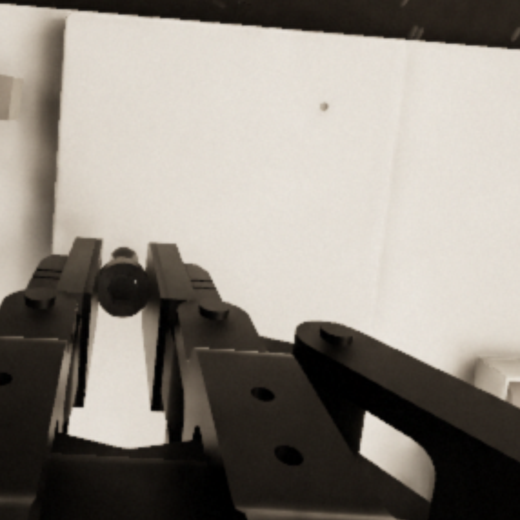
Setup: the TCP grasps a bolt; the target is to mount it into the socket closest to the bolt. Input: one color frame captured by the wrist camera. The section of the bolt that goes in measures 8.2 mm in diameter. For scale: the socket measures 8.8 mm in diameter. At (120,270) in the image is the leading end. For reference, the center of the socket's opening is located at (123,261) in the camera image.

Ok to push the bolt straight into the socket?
No. Swing the bolt's back end 9.8° away from the camera, pivoting on its leading end. Move the bolt 1.1 mm right and 1.5 mm away from the camera. Then push it straight in.
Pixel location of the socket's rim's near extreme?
(122,247)
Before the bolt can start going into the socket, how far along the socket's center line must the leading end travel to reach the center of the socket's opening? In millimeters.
13.6 mm
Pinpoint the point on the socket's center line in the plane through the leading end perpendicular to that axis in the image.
(124,275)
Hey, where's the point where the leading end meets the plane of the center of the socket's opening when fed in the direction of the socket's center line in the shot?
(119,256)
